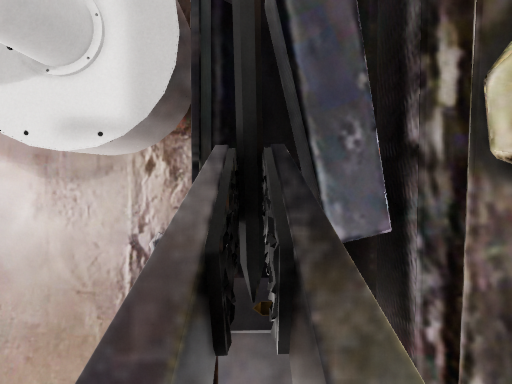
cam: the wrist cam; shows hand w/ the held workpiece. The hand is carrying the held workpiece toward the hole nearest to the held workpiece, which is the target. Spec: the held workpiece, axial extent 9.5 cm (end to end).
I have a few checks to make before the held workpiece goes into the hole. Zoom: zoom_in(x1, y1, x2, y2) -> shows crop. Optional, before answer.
zoom_in(180, 200, 340, 360)
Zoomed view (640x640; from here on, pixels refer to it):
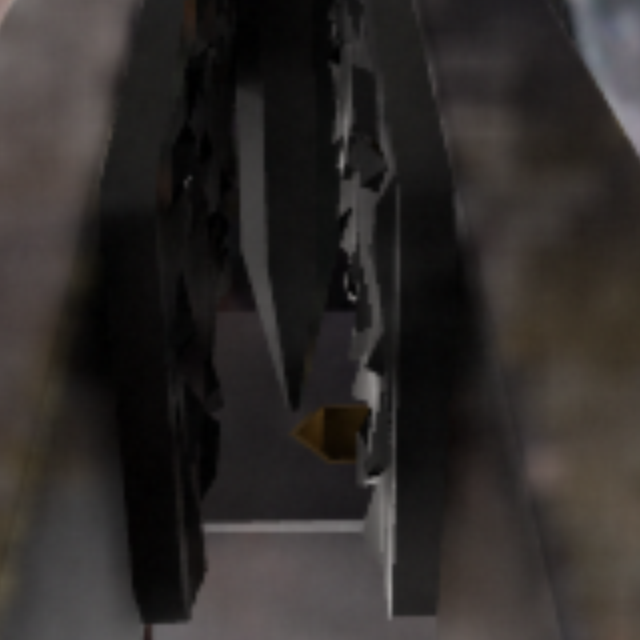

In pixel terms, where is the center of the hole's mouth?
x=357, y=432

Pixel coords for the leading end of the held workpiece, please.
x=294, y=408

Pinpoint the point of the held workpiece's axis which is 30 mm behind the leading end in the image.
x=285, y=52

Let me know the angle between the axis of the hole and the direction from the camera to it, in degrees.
64 deg

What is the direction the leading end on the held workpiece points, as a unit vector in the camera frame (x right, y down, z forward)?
[0.02, 0.98, 0.18]

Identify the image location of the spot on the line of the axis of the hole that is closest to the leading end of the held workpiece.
x=357, y=394

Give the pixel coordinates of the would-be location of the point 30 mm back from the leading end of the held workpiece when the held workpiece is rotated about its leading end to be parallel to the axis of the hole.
x=299, y=45

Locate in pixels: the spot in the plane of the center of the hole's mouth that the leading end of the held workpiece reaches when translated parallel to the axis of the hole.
x=293, y=447

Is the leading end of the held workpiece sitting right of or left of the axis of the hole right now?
Left

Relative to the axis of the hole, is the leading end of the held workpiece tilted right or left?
Right

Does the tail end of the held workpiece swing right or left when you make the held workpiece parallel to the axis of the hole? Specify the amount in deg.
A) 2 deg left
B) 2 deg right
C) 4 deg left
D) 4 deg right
B

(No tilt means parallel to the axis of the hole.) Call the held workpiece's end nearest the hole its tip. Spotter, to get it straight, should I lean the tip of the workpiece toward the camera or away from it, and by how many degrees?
Toward the camera, 6°

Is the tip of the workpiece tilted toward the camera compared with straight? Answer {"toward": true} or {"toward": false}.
{"toward": false}

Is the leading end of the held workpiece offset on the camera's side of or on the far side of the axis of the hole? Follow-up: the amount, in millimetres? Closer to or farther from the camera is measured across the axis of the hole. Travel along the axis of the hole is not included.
Camera's side, 3.0 mm

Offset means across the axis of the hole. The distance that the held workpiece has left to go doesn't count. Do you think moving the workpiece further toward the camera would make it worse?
Yes
